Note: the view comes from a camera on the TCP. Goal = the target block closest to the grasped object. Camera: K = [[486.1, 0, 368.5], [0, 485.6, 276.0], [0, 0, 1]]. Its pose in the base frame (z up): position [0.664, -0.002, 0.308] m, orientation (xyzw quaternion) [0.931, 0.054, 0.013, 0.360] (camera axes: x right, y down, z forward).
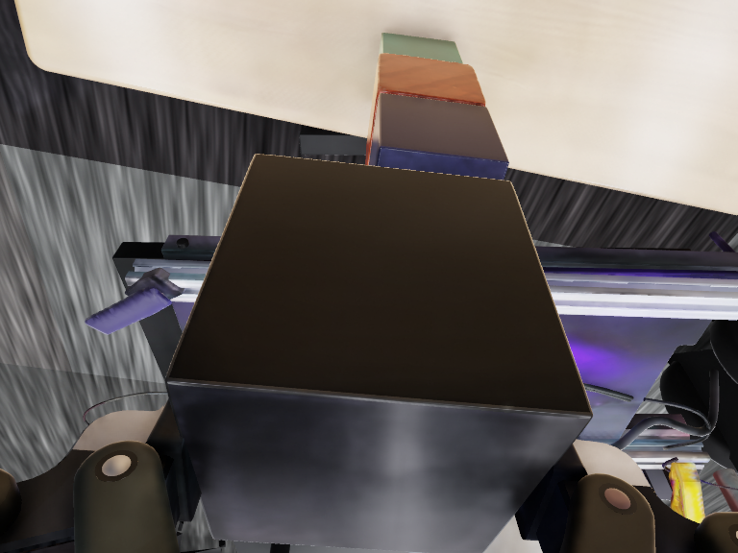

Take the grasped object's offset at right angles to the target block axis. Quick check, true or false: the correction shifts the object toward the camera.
False
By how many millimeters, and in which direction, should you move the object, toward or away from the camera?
19 mm away from the camera
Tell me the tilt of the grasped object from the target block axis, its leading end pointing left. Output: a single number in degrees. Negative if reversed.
0
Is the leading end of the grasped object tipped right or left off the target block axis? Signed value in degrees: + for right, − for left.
0
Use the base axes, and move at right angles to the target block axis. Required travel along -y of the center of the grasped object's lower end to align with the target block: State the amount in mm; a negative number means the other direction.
+14
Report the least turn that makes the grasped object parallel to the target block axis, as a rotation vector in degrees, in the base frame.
[-1, 0, 0]
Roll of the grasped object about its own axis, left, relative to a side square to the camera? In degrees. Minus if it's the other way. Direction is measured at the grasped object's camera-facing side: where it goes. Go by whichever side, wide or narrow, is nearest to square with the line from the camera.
-6
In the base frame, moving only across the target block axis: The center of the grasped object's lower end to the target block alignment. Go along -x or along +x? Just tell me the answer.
+x
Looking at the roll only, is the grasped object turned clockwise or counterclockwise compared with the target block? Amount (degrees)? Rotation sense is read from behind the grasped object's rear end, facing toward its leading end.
0°
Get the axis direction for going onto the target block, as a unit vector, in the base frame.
[0.00, 0.00, -1.00]
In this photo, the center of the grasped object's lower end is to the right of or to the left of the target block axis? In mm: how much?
22 mm left
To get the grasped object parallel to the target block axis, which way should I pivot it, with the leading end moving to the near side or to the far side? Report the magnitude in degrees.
1° to the far side
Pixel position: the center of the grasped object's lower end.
(370, 263)
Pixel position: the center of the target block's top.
(430, 210)
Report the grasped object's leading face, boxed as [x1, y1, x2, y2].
[253, 151, 512, 342]
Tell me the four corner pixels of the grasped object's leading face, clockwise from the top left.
(253, 151), (512, 179), (453, 342), (263, 326)
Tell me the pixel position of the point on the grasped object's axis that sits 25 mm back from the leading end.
(369, 326)
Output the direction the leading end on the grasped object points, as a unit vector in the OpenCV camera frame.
[0.02, -0.68, 0.73]
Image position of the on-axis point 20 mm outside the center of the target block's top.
(435, 241)
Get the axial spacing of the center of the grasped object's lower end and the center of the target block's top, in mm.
53
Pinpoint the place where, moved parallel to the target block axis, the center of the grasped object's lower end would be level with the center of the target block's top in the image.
(372, 172)
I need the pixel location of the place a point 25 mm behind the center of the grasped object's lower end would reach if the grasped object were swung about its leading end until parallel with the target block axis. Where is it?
(369, 325)
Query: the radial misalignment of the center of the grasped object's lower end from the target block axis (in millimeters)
29
